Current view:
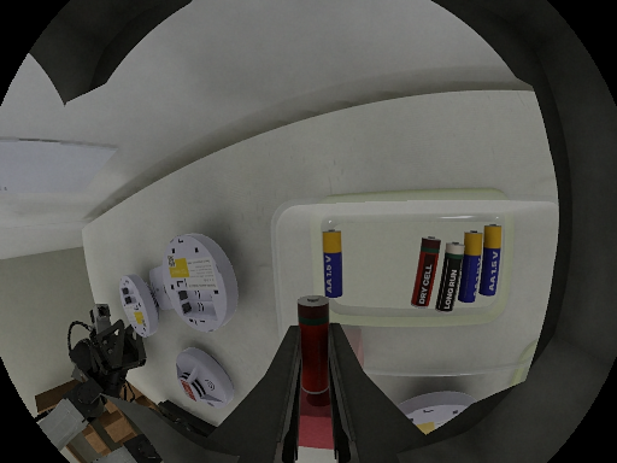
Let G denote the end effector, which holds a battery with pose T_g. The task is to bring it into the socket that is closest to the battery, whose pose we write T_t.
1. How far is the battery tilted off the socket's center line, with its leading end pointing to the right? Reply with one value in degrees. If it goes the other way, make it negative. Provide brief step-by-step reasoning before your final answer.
Leading end at (315, 385)
50 mm back along its center line: (313, 297)
If it were straight, that would be at (297, 298)
The difference has a component of 15.7 px to the right
At about 2.31 px/mm, that's 15.7 / 2.31 = 6.8 mm
Its rear end leans asin(6.8 / 50) = 8° that way, so its leading end points to the left
Answer: -8

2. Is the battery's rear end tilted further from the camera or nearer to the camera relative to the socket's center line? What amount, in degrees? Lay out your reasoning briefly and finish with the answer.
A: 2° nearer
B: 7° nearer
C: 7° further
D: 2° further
If it were straight, the battery would be seen about 50° from end-on
It's seen about 48° from end-on
Its rear end leans 50 - 48 = 2° nearer to the camera, so its leading end points further from the camera
Answer: A

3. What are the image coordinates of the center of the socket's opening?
(321, 396)

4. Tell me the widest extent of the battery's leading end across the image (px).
27

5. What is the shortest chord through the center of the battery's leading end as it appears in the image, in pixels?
17

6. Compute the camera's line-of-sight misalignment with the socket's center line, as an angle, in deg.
47

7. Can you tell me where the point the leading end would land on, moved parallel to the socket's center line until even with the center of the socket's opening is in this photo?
(318, 400)

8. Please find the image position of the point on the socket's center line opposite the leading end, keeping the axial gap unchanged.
(318, 381)
